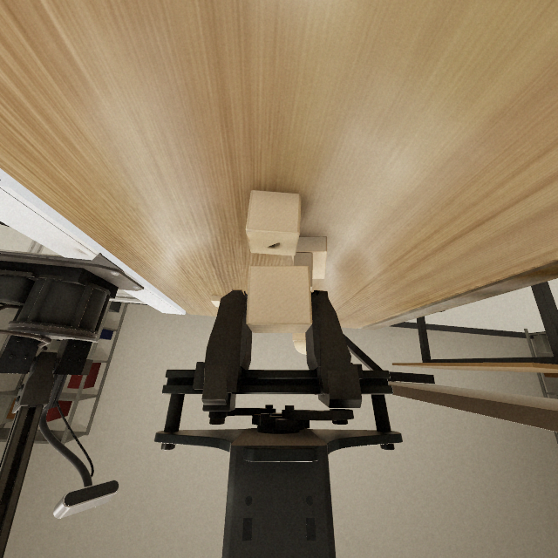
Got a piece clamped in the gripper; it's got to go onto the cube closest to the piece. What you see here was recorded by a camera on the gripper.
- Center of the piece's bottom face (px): [279, 276]
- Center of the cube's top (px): [272, 244]
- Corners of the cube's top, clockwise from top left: [245, 230], [300, 234], [295, 256], [249, 253]
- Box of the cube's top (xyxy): [245, 230, 300, 256]
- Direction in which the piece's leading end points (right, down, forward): [0.00, -0.94, 0.35]
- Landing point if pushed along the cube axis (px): [282, 239]
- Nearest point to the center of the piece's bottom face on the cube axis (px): [269, 280]

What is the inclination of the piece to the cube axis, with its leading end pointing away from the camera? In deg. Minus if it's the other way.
1

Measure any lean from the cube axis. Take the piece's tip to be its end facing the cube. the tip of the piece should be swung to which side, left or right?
right

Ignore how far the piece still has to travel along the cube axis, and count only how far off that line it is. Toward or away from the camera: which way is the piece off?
Toward the camera

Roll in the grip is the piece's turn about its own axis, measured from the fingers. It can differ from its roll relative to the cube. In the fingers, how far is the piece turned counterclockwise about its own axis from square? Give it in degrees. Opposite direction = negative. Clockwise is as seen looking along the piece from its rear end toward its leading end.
1
